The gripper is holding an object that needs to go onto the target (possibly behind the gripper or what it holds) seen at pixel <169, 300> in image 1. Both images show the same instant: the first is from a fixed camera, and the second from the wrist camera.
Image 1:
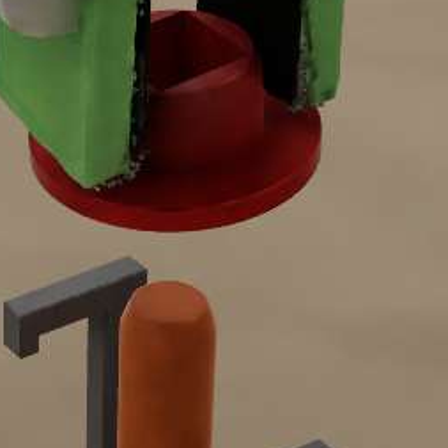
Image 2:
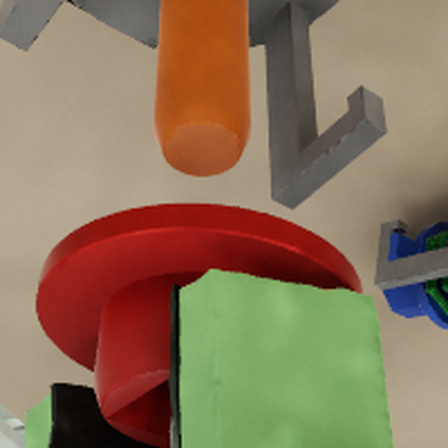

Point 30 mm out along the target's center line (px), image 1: x=175, y=118
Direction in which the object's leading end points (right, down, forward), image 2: [0.04, -0.83, 0.55]
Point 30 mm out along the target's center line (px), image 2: x=198, y=330
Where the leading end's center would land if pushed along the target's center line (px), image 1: x=170, y=302
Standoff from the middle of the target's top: 25 mm
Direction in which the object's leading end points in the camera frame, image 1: [0.03, 0.79, 0.61]
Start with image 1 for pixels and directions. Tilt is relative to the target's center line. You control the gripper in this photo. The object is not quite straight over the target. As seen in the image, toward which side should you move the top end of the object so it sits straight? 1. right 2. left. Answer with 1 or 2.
1
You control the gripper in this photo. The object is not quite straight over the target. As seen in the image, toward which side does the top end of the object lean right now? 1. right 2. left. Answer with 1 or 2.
2
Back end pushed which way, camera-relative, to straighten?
Away from the camera.
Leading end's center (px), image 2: x=201, y=298
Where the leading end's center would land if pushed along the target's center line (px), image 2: x=203, y=152
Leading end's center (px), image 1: x=175, y=150
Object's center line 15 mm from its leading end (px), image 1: x=172, y=56
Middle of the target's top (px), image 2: x=201, y=150
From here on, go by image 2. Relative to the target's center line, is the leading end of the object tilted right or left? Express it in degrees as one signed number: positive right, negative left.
2.4
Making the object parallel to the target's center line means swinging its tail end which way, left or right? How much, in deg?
Right, 2.4 degrees
